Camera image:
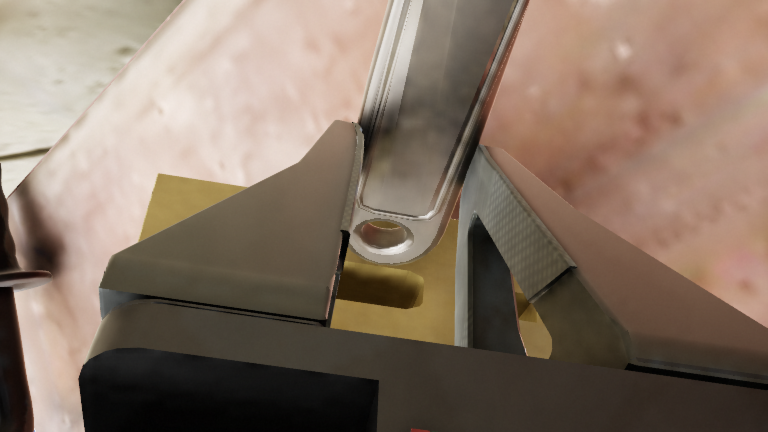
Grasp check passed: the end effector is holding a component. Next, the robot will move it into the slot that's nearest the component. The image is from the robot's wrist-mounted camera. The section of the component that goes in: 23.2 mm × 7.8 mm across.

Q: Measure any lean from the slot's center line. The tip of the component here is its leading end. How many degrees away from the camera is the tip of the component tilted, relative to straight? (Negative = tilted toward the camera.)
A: -7°

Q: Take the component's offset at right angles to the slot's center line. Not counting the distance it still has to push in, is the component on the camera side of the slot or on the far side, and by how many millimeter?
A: On the far side, 2.3 mm.

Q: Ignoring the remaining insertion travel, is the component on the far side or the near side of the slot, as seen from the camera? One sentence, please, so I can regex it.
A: It is on the far side.

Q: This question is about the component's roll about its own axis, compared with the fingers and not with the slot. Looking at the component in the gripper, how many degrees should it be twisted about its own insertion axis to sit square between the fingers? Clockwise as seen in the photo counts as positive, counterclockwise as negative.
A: -2°

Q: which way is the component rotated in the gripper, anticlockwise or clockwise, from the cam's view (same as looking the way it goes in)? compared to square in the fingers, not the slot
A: clockwise
